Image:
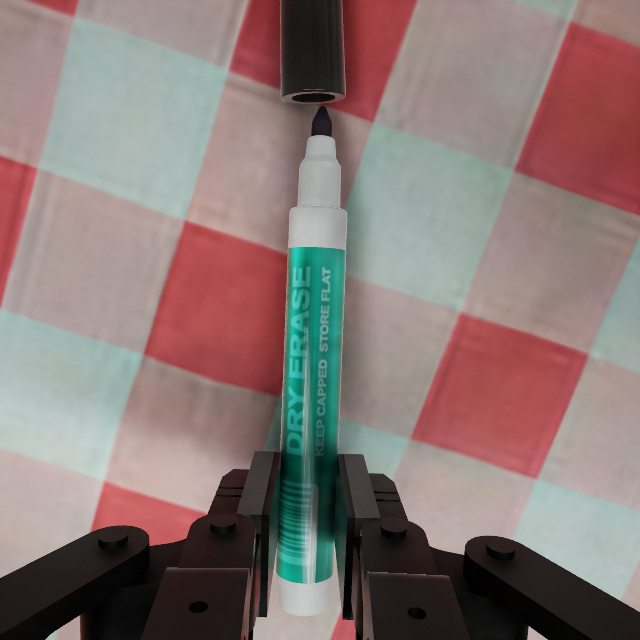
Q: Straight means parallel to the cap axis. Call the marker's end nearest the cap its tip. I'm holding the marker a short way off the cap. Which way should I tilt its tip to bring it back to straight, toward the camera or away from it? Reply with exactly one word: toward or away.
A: toward
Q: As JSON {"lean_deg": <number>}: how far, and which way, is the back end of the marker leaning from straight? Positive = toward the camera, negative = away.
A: {"lean_deg": 8.9}
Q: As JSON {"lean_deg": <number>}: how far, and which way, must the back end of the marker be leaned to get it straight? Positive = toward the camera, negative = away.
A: {"lean_deg": -8.9}
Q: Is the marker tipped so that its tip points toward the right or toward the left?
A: Its tip points toward the right.
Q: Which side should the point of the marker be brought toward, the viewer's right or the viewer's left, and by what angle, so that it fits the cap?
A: The viewer's left, 3.5°
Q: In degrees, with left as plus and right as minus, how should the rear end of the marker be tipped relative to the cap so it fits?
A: -3.5°
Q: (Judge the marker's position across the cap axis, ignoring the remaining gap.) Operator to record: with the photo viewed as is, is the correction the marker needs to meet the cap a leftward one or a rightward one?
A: Leftward
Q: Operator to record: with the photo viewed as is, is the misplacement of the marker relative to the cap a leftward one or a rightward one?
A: Rightward
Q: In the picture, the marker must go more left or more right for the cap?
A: More left
